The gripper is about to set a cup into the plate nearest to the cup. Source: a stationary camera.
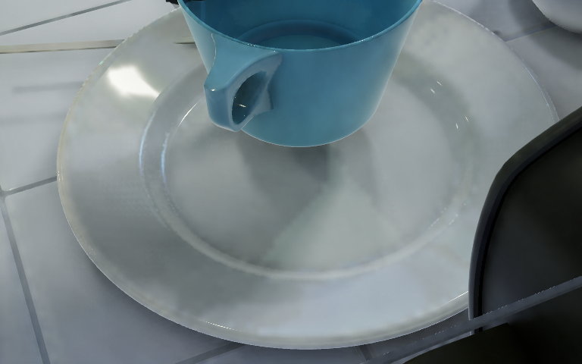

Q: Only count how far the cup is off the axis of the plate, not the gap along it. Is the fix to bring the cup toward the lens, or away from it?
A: Toward the lens, 18 mm.
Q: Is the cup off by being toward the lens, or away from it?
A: Away from the lens, 18 mm.
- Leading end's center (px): (299, 90)
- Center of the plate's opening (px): (308, 128)
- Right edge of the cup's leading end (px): (379, 89)
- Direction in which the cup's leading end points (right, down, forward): [0.01, 0.66, 0.75]
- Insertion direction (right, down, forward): [0.03, 0.67, 0.75]
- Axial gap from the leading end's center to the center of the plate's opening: 5 mm
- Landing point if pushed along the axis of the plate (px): (299, 98)
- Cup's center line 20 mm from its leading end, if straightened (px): (298, 55)
